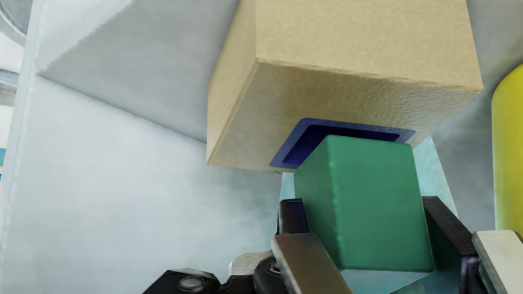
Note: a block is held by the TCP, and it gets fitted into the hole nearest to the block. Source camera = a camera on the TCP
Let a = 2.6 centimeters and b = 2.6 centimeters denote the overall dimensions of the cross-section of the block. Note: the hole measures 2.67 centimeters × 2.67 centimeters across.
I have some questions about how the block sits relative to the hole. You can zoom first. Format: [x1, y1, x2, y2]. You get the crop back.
[230, 34, 490, 294]
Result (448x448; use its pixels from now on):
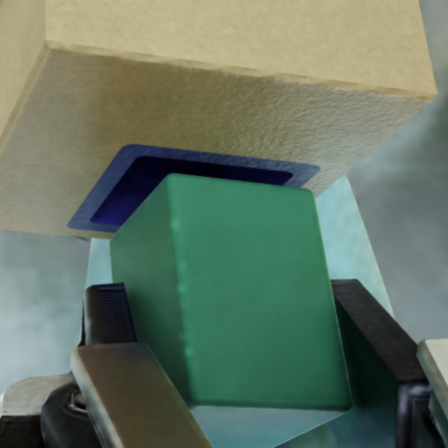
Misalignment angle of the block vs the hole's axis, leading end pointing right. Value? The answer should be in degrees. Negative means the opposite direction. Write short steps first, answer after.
Leading end at (206, 214)
30 mm back along its center line: (230, 390)
If it were straight, that would be at (222, 392)
The difference has a component of 7.9 px right
At about 6.6 px/mm, that's 7.9 / 6.6 = 1.2 mm
Its rear end leans asin(1.2 / 30) = 2° that way, so its leading end points left
So: -2
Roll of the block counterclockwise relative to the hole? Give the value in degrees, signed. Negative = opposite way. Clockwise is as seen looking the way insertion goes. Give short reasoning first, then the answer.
Across its leading end, its midline runs from (134, 206) to (275, 221)
Matched to the hole, that would run from (133, 208) to (278, 219)
So it's rolled about 3° clockwise
So: -3
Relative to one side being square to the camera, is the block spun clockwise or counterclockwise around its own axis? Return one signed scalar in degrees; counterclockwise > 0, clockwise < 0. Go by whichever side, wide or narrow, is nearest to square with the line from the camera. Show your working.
Across its leading end, its midline runs from (134, 206) to (275, 221)
Square to the camera, that would run from (129, 224) to (286, 204)
So it's rolled about 29° clockwise
So: -29
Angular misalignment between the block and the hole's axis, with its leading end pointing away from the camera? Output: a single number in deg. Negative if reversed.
2
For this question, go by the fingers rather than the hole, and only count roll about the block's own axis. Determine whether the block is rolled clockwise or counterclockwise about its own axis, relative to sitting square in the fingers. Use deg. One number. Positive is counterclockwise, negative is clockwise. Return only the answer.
-18
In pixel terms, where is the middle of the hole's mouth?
(186, 198)
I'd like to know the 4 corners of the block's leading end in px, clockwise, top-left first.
(167, 169), (316, 187), (240, 252), (105, 239)
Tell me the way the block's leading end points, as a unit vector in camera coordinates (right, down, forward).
[-0.05, -0.89, 0.45]
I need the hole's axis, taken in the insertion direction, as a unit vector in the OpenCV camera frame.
[-0.02, -0.91, 0.42]
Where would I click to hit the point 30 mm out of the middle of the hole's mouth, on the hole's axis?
(200, 374)
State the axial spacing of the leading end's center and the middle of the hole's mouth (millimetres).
3.1 mm
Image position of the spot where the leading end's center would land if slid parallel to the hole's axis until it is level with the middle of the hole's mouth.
(205, 197)
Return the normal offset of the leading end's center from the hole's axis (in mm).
3.1 mm
